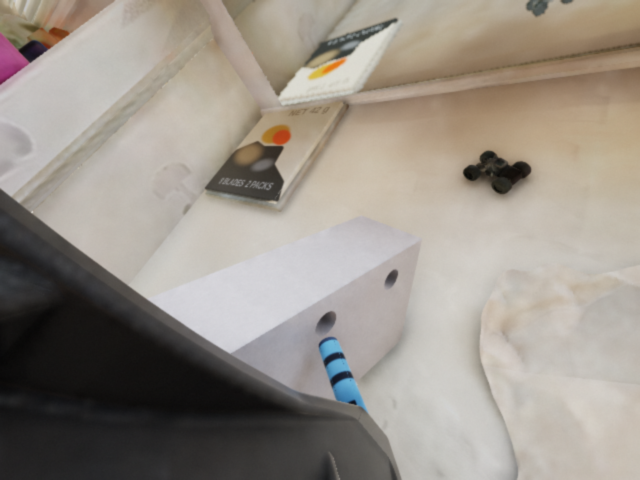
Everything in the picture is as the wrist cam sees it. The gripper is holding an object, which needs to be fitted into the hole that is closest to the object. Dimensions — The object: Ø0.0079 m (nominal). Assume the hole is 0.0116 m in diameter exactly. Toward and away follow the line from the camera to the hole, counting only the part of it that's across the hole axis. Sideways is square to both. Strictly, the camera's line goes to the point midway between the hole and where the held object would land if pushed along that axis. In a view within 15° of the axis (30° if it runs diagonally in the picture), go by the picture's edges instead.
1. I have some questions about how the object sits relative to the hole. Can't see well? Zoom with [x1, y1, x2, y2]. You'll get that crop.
[260, 290, 420, 450]
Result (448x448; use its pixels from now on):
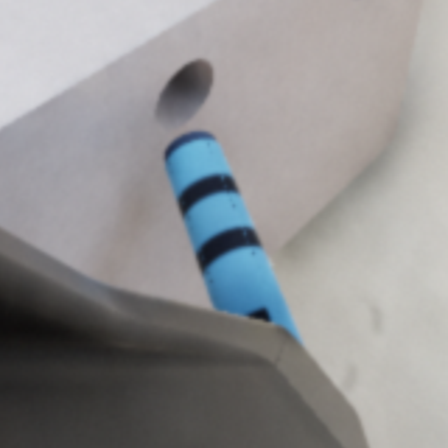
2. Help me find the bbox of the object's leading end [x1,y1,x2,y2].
[162, 128, 214, 164]
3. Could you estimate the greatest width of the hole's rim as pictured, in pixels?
83 px
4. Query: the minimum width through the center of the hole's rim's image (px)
41 px
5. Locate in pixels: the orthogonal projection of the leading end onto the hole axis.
(216, 120)
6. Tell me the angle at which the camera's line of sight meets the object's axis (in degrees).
59.0 degrees
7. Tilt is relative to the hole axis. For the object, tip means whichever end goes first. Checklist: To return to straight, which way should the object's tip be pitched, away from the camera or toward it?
The tip should be pitched 7.3° toward the camera.
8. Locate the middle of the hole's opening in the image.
(185, 94)
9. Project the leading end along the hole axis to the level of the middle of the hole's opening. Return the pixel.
(158, 119)
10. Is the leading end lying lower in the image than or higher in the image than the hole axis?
Lower
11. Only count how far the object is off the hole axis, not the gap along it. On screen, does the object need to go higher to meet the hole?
Yes
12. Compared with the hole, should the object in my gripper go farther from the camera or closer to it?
It should go farther from the camera.
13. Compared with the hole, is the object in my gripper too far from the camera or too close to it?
It's too close to the camera.
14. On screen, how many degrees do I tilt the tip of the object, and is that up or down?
24.0°, down
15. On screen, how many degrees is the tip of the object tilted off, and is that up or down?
24.0°, up
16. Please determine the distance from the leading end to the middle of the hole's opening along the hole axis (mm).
6 mm
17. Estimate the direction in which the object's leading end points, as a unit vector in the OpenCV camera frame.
[-0.30, -0.55, 0.78]
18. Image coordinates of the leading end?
(188, 146)
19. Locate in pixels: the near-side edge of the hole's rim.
(169, 80)
